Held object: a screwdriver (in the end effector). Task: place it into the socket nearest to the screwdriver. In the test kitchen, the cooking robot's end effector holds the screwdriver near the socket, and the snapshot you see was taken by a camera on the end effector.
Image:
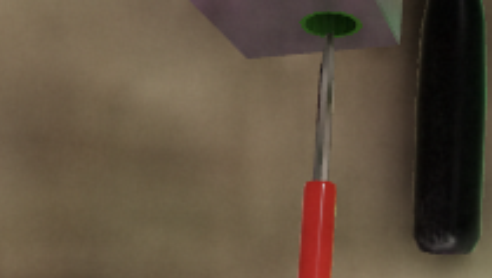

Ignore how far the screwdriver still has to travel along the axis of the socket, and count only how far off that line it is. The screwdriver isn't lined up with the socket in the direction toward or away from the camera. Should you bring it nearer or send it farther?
Nearer
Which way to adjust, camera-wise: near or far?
Near.
